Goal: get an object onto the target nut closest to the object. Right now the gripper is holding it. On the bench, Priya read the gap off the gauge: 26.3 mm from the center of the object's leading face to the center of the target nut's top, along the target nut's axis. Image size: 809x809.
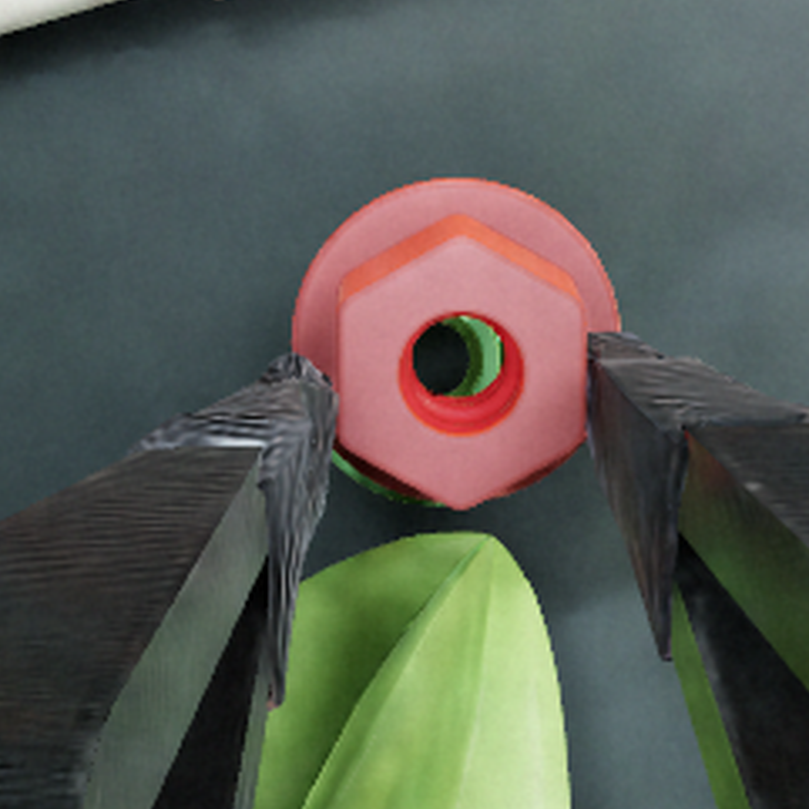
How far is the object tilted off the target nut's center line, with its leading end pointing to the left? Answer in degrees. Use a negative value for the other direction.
2
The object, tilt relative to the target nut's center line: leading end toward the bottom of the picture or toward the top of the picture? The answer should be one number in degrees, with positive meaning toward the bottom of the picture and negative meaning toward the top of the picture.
-16
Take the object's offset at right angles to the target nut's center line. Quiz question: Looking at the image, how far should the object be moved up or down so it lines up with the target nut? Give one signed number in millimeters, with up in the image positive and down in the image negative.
-2.4 mm
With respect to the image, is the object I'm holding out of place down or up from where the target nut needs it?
up
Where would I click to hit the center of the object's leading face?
[455, 338]
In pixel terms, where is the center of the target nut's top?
[433, 359]
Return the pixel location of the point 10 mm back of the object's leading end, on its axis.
[460, 365]
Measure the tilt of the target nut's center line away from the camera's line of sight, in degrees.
0
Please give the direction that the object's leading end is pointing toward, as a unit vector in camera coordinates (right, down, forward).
[-0.02, -0.06, 1.00]
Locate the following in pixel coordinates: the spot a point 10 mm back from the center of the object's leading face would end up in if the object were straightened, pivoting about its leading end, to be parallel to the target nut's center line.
[457, 337]
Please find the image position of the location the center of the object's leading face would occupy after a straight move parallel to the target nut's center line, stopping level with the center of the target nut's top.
[452, 340]
